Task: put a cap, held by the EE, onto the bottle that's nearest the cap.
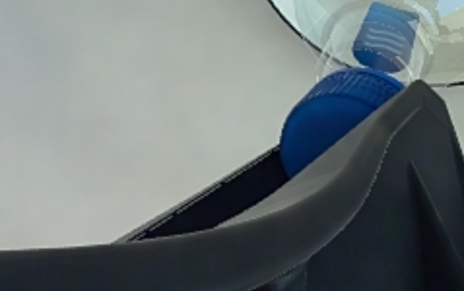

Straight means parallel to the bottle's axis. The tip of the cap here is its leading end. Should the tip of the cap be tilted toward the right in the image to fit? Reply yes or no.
no
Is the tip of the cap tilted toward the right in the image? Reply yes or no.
yes
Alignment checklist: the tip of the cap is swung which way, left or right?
right
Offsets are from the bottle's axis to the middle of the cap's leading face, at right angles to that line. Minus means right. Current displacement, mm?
-3.6 mm
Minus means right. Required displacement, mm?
3.6 mm
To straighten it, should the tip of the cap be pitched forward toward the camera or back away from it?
The tip should be pitched forward toward the camera.
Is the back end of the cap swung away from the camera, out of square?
No
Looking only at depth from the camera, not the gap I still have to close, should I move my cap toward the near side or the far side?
Toward the near side.
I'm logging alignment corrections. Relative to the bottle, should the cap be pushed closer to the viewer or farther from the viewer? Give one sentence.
It should be pushed closer to the viewer.
